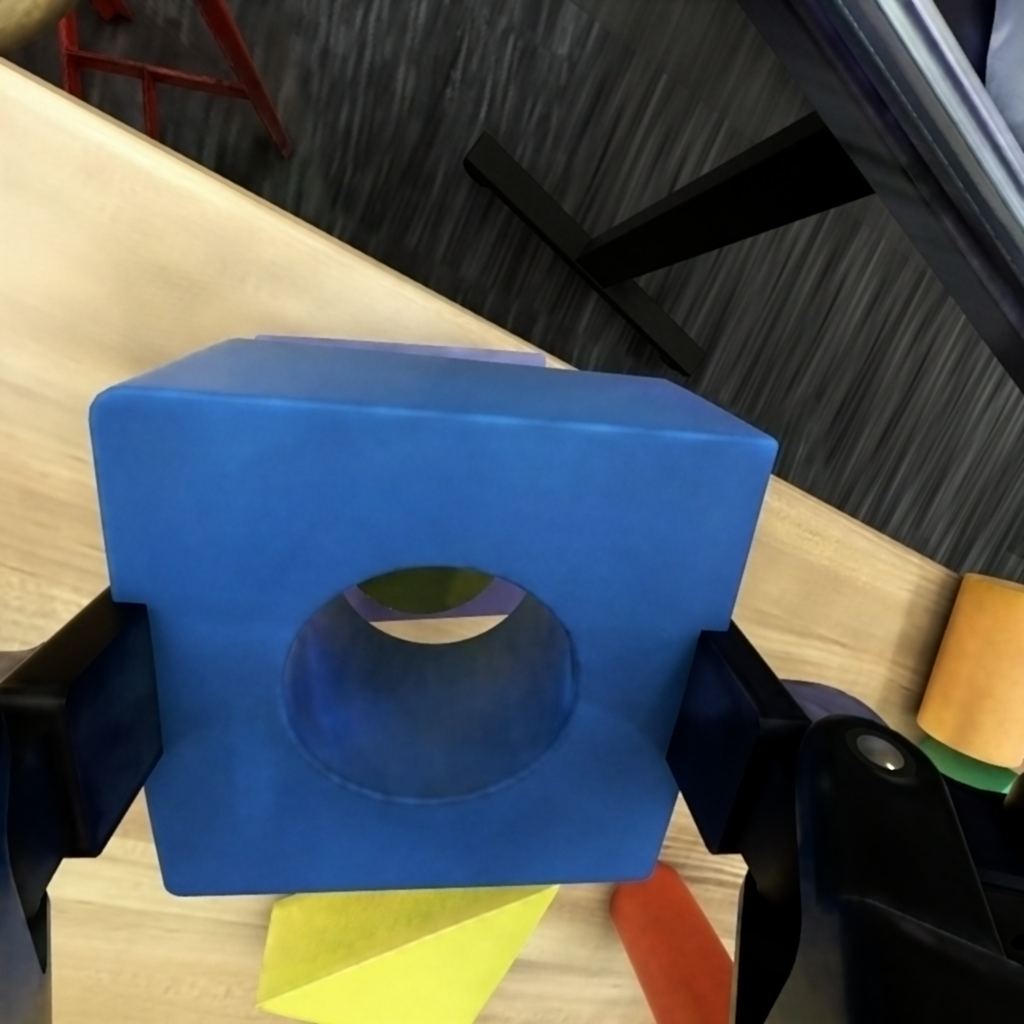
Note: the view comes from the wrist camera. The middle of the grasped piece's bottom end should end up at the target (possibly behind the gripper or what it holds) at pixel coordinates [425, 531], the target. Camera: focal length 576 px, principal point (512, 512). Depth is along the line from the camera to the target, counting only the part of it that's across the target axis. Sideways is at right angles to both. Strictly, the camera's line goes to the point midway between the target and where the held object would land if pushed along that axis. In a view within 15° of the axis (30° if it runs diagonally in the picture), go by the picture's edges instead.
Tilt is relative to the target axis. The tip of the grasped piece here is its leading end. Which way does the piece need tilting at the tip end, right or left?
Left
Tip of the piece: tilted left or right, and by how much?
Right by 12°
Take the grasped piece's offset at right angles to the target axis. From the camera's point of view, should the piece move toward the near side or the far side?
Toward the near side.
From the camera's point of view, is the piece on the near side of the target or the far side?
The far side.
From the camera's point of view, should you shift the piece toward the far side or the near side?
The near side
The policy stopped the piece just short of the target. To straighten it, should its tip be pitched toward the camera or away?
Its tip should be pitched away from the camera.
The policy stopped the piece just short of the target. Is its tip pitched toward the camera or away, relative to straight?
Its tip is pitched toward the camera.
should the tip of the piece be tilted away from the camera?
yes
